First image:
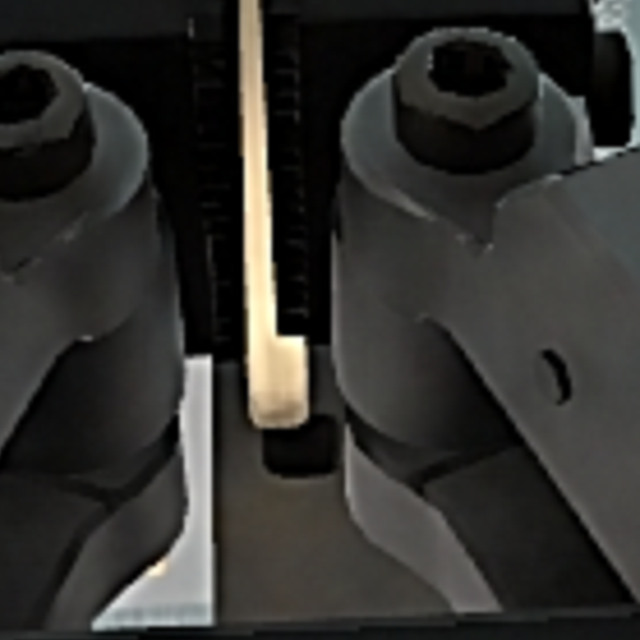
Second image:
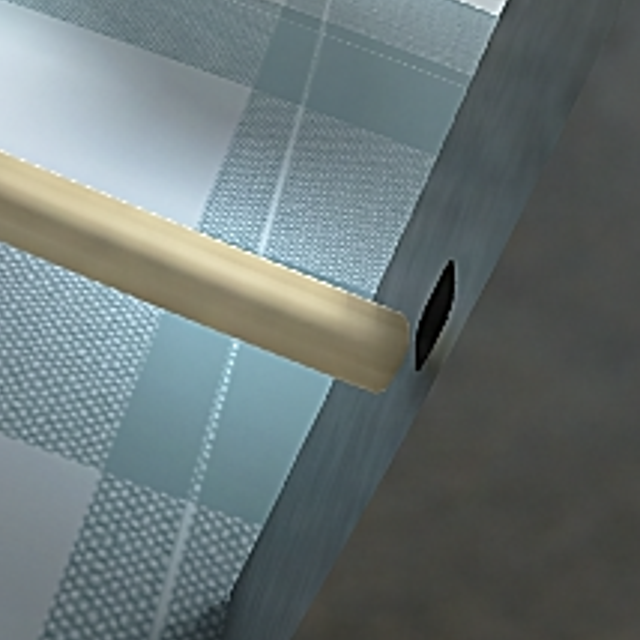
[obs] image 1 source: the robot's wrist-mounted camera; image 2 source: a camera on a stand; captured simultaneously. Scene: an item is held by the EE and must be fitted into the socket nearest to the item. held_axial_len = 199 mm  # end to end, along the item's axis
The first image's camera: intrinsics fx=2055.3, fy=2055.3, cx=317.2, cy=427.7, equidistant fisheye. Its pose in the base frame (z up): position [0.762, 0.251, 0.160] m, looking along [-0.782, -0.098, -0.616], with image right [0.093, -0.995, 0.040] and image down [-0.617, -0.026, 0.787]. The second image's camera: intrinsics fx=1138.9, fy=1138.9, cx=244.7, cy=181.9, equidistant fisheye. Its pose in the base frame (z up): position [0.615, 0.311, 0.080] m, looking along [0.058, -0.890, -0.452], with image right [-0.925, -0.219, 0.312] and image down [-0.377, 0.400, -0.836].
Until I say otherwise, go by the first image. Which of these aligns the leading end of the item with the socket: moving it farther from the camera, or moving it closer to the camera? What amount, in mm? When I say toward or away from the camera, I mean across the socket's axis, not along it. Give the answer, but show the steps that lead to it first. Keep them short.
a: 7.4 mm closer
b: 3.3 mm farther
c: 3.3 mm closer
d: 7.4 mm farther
The first image: leading end at (279, 407), socket at (302, 444)
The second image: leading end at (396, 356), socket at (434, 315)
Let g be the gap along the axis, d the offset away from the first image's camera, and s the offset to the right in the first image
s ≈ -2.2 mm
In the first image it looks 3.7 mm out along the axis: 0.61 g + 0.79 d + 0.01 s = 3.7
In the second image it looks 1.8 mm out along the axis: 0.98 g + 0.11 d + 0.18 s = 1.8
Solving: g = 1.9 mm, d = 3.3 mm
Answer: c

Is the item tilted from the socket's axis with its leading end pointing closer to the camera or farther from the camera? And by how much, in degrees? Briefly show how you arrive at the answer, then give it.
If it were straight, the item would be seen about 39° from end-on
It's seen about 35° from end-on
Its tail end leans 39 - 35 = 4° closer to the camera, so its leading end points farther from the camera
Answer: farther, 4°
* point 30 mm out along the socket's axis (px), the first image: (301, 234)
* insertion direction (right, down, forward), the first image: [0.00, 0.62, 0.79]
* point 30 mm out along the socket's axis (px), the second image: (73, 186)
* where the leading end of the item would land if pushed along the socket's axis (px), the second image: (417, 363)
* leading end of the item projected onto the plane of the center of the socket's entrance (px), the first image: (279, 418)

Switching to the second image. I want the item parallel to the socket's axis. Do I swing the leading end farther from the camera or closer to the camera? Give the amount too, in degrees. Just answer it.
closer, 3°

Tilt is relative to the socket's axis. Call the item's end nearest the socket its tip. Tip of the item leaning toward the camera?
No
